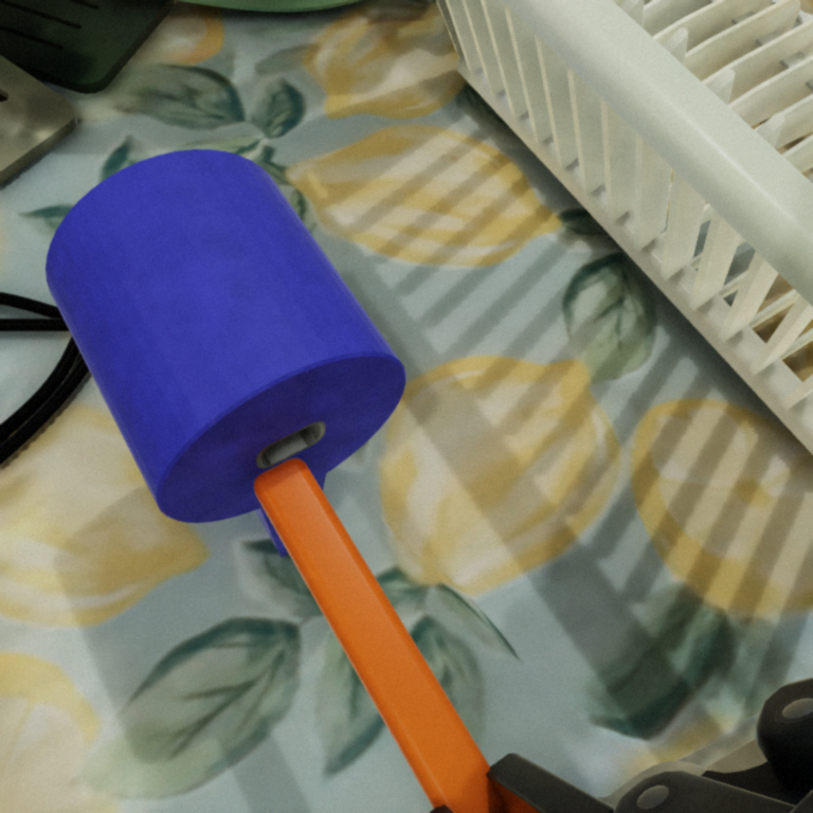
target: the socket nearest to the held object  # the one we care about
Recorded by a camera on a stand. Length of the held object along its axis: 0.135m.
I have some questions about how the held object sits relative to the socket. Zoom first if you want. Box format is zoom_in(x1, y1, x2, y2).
zoom_in(130, 360, 380, 610)
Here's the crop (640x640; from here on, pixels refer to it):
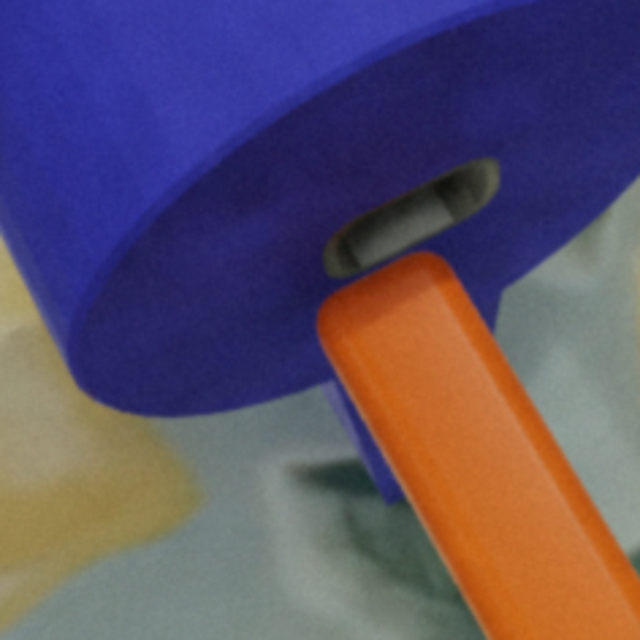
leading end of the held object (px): [371, 281]
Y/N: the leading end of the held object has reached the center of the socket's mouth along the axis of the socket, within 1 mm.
no
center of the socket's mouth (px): [413, 218]
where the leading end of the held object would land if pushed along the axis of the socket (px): [353, 249]
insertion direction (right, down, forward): [-0.53, -0.78, 0.33]
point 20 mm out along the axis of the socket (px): [543, 434]
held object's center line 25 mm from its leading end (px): [537, 564]
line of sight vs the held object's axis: 69 deg
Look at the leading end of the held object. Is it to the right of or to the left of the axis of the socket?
left
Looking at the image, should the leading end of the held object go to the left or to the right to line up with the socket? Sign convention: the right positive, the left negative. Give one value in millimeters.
5.1
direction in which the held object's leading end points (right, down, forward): [-0.54, -0.77, 0.34]
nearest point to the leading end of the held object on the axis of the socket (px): [432, 249]
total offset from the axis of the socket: 5.2 mm
